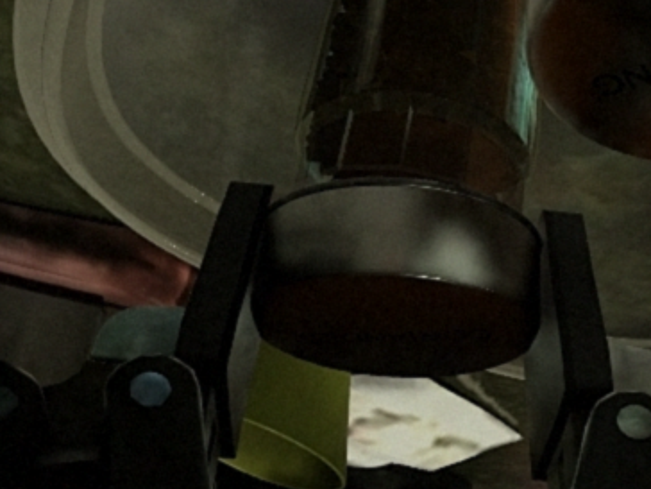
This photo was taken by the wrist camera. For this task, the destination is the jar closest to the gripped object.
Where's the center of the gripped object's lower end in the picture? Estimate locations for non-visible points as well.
[398, 248]
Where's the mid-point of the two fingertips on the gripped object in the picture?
[398, 236]
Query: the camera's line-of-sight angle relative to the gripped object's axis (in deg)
64
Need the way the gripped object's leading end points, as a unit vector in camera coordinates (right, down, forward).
[0.08, -0.77, 0.63]
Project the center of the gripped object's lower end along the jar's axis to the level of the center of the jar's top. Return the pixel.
[403, 218]
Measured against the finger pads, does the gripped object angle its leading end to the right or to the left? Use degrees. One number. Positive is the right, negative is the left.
0
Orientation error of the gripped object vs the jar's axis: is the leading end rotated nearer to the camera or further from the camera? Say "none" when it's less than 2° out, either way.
none
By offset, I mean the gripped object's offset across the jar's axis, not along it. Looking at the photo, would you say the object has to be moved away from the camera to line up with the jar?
Yes
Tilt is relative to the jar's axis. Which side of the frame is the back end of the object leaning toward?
Right
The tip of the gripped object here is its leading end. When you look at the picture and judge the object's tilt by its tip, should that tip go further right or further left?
The tip should go further right.
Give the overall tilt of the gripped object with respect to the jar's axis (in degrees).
5
